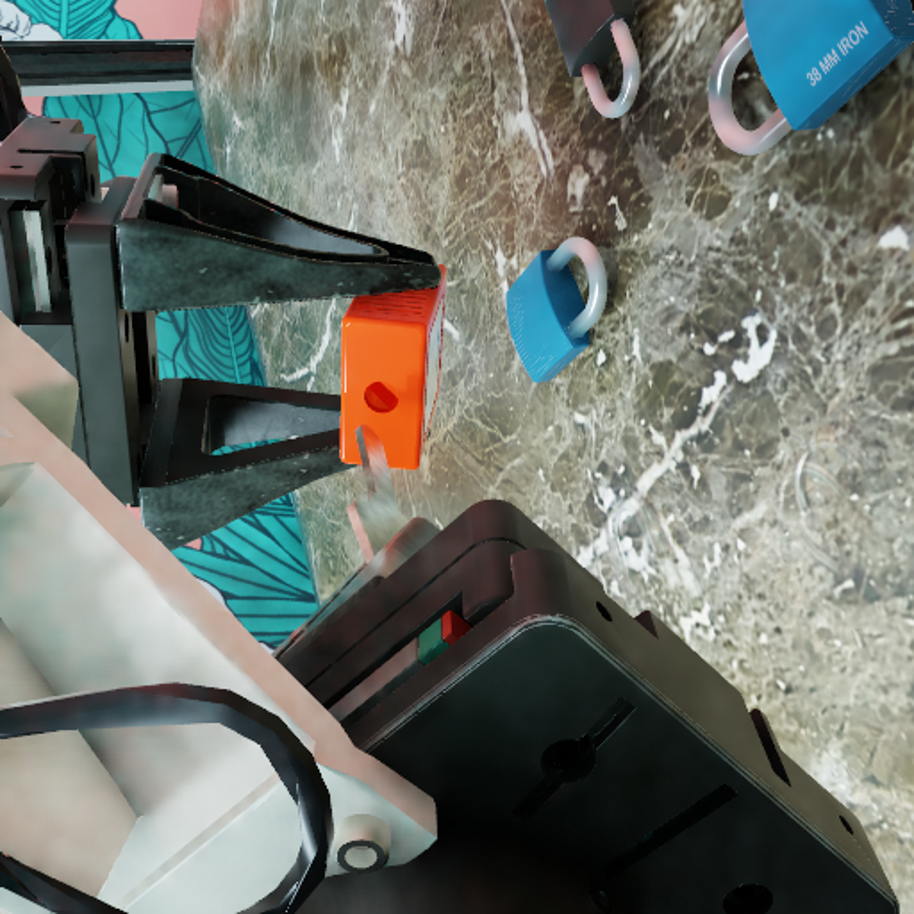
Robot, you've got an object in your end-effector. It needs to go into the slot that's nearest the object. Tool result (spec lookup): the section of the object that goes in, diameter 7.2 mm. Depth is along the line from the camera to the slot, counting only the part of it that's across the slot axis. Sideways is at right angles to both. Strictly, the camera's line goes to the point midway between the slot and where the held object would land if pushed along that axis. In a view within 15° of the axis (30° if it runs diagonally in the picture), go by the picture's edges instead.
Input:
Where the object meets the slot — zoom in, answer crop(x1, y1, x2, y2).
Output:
crop(280, 350, 470, 540)
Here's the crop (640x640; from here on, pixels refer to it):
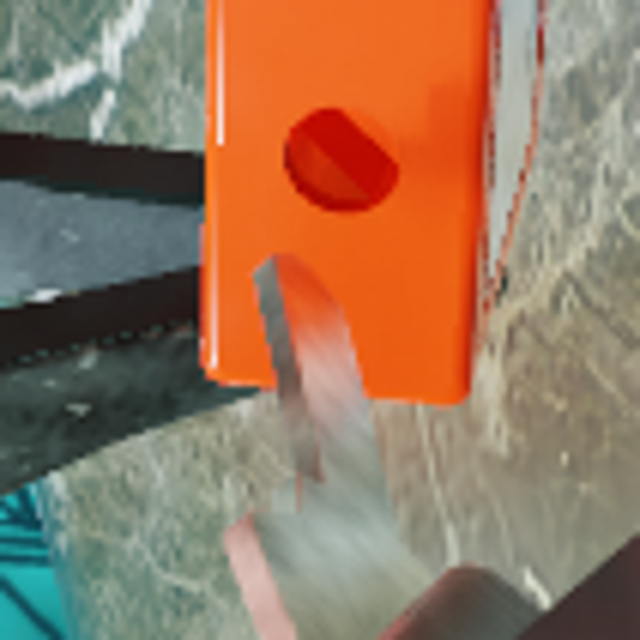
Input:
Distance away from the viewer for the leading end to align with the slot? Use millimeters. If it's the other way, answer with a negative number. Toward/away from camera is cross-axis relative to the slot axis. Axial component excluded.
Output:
-3.4
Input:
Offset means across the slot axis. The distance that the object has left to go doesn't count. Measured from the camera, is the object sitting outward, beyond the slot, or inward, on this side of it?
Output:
Outward
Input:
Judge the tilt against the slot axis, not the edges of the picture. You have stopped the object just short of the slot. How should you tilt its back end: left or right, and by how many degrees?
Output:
Left, 18°
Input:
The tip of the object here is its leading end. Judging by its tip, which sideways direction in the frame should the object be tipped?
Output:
Right
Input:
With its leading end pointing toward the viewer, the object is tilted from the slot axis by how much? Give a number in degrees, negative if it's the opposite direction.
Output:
+1
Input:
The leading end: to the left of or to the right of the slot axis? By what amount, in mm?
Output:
0.4 mm left
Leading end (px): (293, 270)
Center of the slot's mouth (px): (341, 160)
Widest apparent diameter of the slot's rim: 119 px
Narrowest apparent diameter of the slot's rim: 105 px
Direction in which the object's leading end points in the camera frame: [-0.19, -0.57, 0.80]
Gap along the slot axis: 11.5 mm
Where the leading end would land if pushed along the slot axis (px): (321, 197)
